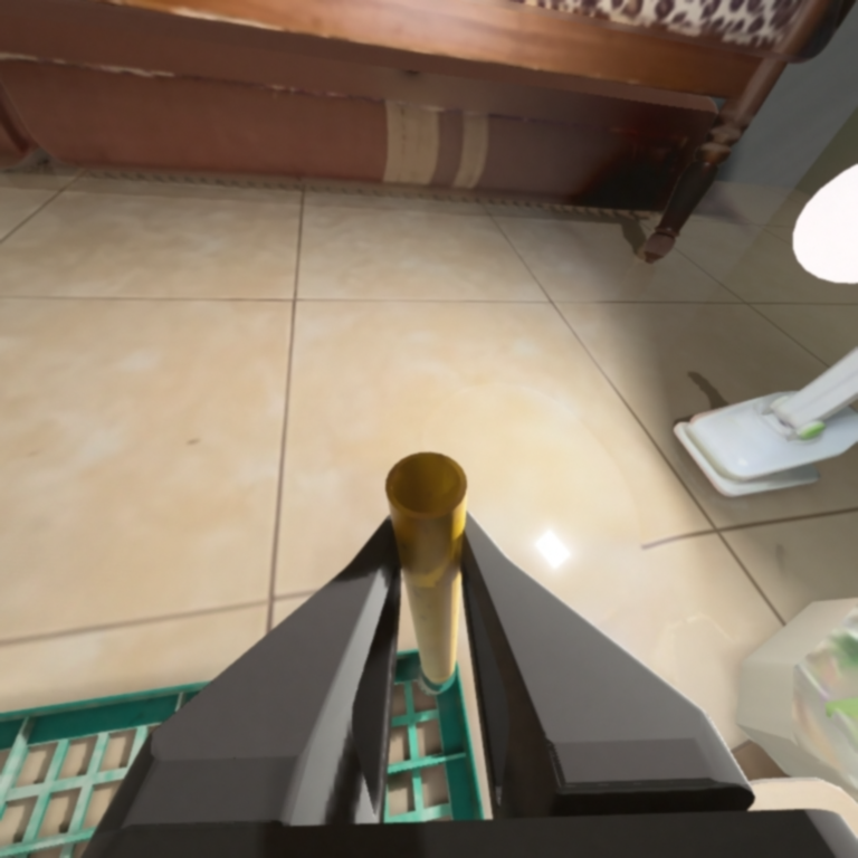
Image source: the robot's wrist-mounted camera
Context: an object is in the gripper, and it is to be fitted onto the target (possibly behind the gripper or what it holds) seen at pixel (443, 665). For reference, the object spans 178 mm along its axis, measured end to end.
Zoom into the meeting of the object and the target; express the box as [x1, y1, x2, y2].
[360, 600, 480, 720]
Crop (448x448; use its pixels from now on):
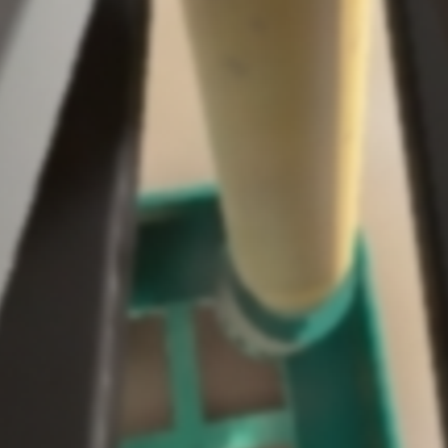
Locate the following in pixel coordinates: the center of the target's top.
(310, 244)
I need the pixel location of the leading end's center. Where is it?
(291, 235)
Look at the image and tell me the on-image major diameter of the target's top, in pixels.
113
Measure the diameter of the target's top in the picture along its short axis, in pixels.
93
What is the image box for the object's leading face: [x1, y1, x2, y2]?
[230, 165, 353, 310]
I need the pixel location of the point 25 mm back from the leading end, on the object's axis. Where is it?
(289, 193)
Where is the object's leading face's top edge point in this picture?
(290, 165)
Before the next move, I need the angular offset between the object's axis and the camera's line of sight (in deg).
12
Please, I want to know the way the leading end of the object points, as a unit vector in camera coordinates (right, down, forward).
[0.03, 0.70, 0.71]
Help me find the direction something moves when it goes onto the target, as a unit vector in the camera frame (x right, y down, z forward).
[-0.12, 0.64, 0.76]
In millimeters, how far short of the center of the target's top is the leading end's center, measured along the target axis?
Can't tell exactly from nearly end-on: probably 0 to 22 mm. A side view would help.
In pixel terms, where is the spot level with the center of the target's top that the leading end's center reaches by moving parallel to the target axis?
(283, 244)
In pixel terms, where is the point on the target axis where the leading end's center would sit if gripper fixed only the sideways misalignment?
(319, 235)
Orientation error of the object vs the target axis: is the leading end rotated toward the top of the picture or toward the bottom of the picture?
down
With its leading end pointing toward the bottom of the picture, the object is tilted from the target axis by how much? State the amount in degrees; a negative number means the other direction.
4
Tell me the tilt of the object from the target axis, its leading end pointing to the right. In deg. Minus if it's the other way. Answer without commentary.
9
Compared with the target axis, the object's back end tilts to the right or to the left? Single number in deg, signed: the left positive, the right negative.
9
